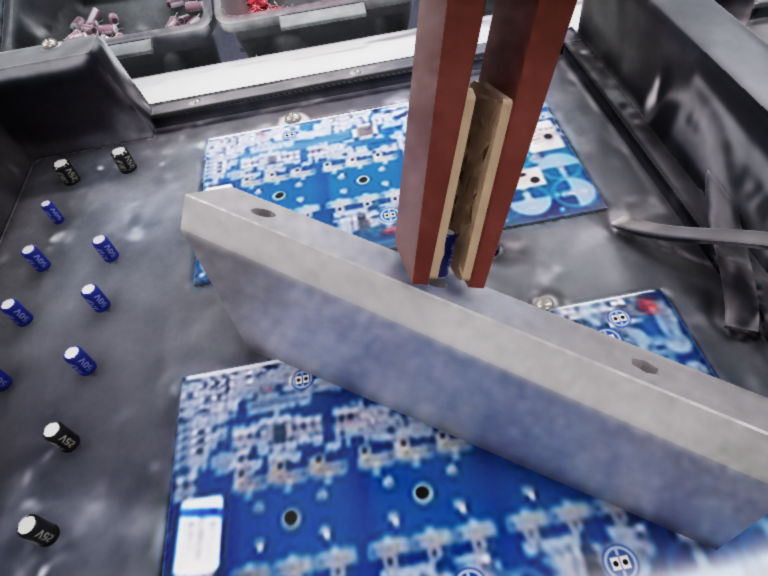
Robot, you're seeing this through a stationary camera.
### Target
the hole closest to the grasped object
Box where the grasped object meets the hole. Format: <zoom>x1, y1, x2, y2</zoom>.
<zoom>410, 220, 510, 320</zoom>
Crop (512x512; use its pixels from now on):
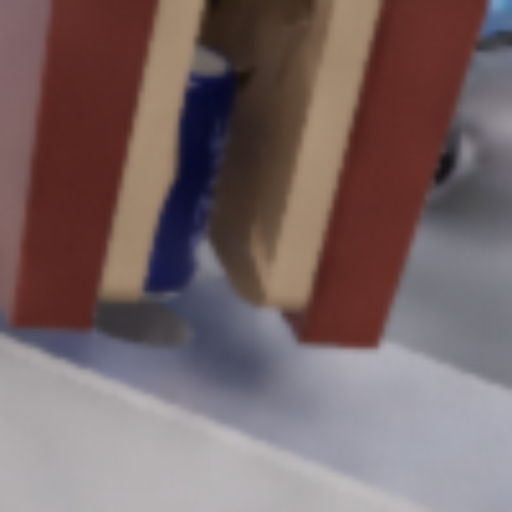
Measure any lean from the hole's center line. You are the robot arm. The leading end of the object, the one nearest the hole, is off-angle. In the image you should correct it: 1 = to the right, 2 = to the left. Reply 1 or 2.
2
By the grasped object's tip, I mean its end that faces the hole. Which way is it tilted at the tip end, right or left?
right
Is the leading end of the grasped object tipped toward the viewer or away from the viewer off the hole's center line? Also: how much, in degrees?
6° away
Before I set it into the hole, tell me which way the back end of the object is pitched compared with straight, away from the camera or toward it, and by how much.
Toward the camera by 6°
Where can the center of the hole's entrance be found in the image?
(124, 314)
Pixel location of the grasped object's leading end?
(140, 278)
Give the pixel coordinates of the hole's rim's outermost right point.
(193, 337)
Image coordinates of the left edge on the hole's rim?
(55, 292)
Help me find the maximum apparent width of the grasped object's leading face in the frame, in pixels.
108
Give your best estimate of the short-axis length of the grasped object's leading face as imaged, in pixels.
45
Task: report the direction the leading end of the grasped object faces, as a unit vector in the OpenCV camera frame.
[-0.15, 0.88, 0.46]
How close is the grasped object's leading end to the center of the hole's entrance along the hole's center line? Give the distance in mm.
1.9 mm
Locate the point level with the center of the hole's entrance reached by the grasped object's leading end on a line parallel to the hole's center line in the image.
(128, 315)
